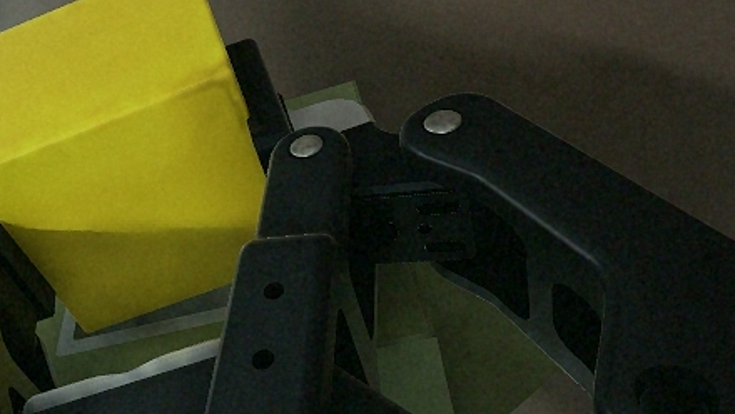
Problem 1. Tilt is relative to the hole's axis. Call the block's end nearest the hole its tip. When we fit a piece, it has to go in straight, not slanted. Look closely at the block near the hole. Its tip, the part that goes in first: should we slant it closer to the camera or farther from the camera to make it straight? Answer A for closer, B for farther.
A
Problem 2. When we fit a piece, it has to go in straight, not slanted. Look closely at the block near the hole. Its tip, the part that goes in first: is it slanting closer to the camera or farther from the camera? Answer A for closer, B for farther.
B
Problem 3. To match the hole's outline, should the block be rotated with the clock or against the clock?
with
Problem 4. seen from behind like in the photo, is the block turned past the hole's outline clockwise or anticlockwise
anticlockwise
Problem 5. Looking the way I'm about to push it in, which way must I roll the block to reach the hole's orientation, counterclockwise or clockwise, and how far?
Clockwise, 8.7°.
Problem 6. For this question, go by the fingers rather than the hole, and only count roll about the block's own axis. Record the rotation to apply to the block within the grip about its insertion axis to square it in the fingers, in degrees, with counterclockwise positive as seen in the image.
-1.8°
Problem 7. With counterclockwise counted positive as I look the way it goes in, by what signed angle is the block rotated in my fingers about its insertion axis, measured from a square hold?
1.8°
